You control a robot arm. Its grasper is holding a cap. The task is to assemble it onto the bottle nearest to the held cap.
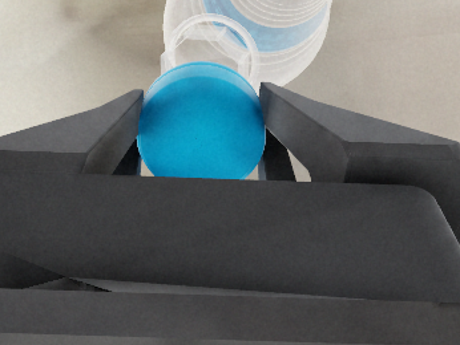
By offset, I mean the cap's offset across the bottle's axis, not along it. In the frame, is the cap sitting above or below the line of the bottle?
Below
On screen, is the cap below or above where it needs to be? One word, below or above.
below
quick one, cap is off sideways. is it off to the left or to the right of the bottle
to the right
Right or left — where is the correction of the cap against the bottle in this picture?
Left
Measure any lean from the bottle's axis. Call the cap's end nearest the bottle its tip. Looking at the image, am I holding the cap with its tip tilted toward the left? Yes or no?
Yes
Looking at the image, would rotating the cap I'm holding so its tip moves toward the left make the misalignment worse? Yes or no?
Yes
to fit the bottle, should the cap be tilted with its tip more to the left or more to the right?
right
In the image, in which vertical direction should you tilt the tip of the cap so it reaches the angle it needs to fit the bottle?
Up
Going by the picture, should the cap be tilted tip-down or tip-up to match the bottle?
tip-up
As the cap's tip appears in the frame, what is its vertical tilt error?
Tip tilted down
